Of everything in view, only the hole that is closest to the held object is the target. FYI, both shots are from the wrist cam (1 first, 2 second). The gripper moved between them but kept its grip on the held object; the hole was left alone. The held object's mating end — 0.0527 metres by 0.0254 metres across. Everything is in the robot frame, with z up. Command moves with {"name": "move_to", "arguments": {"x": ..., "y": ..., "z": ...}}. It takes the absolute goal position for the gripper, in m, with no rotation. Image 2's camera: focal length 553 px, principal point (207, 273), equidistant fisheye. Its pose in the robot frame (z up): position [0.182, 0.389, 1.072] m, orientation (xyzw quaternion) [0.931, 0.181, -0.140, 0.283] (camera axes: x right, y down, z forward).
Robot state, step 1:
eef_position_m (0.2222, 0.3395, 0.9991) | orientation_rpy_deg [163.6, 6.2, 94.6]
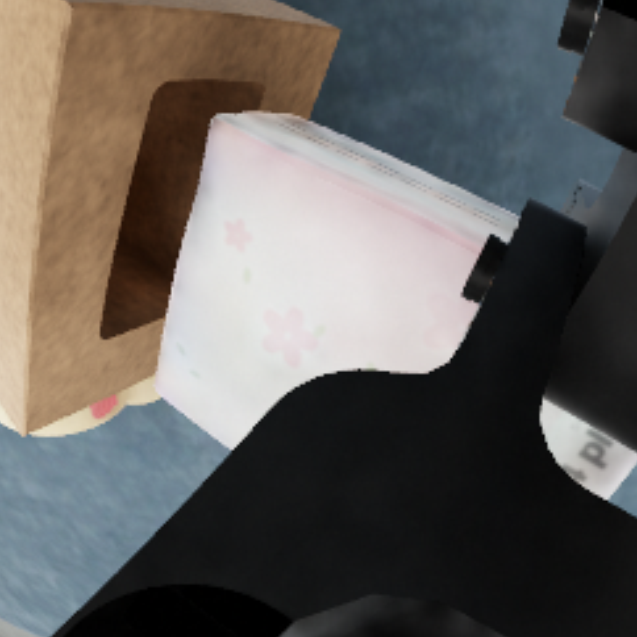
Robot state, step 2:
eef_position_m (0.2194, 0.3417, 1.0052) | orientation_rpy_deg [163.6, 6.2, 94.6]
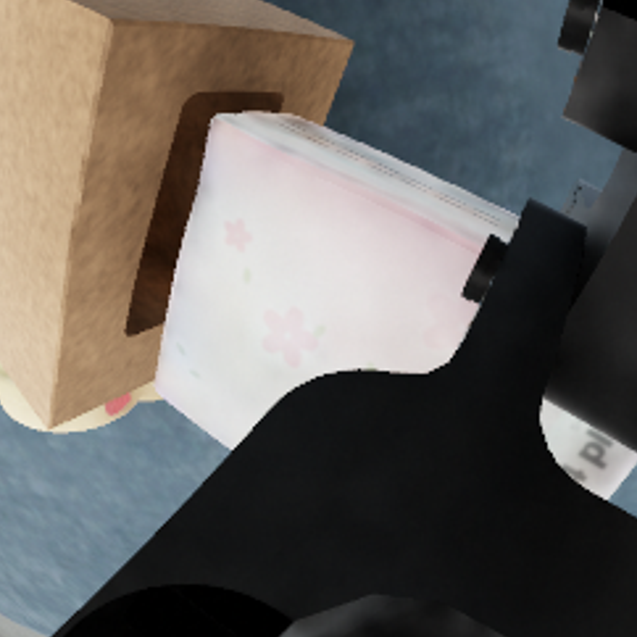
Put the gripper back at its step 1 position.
{"name": "move_to", "arguments": {"x": 0.2222, "y": 0.3395, "z": 0.9991}}
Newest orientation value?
[163.6, 6.2, 94.6]
